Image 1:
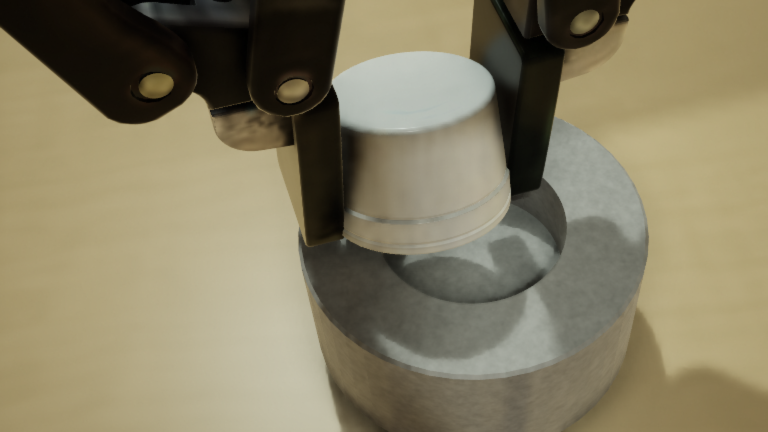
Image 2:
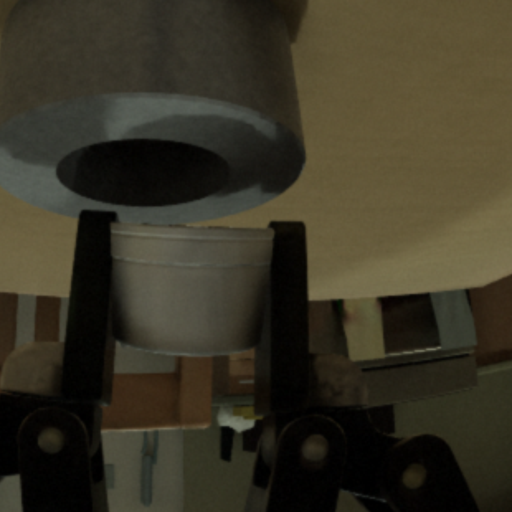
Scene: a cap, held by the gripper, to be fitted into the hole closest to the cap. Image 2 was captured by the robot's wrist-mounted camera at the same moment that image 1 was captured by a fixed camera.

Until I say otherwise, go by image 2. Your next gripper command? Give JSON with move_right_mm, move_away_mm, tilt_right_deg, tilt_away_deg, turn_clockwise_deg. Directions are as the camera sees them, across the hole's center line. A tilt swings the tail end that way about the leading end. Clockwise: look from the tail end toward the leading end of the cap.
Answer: {"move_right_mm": -9.6, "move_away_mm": -0.4, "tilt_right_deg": 3, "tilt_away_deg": -18, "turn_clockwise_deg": 0}
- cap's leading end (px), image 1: (419, 202)
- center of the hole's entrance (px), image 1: (470, 223)
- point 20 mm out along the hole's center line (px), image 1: (470, 154)
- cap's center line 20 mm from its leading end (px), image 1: (409, 103)
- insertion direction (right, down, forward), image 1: [0.07, 0.61, 0.79]
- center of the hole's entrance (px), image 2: (143, 177)
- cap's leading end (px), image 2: (192, 226)
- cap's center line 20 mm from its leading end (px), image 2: (186, 324)
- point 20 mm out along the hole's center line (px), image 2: (143, 272)
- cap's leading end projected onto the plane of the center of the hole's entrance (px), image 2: (190, 177)
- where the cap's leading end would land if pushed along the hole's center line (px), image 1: (422, 236)

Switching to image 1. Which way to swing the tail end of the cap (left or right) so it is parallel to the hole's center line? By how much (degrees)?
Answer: right, 2 degrees

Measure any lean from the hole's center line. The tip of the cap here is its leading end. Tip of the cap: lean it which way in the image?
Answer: Left
